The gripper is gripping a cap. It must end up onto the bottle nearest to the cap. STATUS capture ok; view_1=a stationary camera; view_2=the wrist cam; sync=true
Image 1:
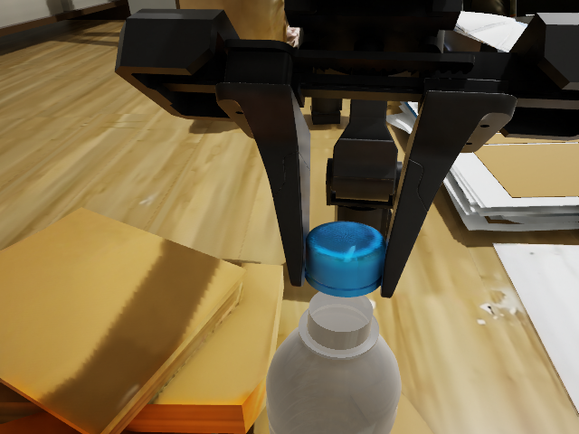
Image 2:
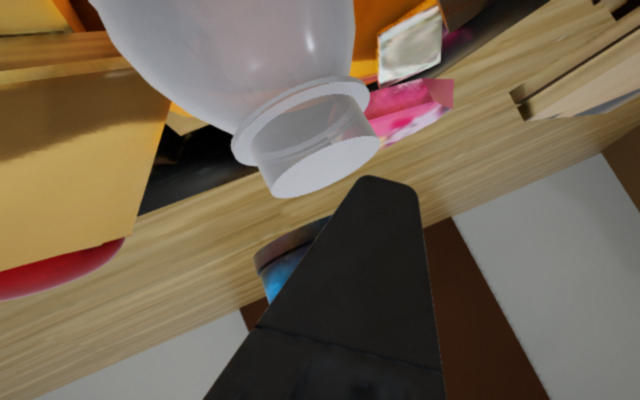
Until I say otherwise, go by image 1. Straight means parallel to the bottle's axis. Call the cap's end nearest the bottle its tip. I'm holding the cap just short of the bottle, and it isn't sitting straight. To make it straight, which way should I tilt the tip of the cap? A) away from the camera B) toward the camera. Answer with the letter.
A

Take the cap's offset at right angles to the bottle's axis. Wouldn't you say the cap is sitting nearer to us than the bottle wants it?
No

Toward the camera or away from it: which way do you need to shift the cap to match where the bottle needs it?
Toward

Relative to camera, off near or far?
Far
